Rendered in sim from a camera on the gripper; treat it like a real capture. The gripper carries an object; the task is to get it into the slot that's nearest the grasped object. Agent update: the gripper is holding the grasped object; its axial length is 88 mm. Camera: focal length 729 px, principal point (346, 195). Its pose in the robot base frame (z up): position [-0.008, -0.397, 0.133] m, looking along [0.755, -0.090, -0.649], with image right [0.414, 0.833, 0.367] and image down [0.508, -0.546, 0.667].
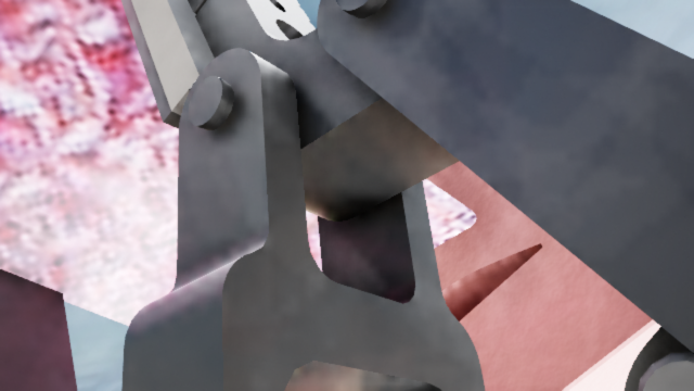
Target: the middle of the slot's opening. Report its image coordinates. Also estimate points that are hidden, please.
(434, 319)
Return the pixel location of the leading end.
(381, 299)
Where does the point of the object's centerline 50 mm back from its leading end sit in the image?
(171, 189)
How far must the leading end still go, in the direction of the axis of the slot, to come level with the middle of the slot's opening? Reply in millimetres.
17 mm
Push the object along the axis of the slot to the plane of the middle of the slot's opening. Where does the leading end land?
(430, 314)
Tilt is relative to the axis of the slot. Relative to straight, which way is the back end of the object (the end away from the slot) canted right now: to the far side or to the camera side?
Far side
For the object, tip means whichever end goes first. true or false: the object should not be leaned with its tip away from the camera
false
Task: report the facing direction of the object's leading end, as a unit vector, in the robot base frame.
[0.92, 0.32, 0.23]
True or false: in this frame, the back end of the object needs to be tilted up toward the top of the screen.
False
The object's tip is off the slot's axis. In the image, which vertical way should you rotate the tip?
Up
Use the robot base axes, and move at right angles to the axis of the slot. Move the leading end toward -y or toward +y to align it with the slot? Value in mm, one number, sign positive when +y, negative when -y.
0
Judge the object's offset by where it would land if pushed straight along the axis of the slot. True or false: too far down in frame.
False
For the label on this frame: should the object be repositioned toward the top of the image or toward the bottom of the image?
Bottom
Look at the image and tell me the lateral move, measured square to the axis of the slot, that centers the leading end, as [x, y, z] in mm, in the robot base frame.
[0.0, 0.1, 1.7]
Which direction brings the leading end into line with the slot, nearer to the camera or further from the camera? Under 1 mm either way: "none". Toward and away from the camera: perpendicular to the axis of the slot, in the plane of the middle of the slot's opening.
nearer
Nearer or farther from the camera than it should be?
farther
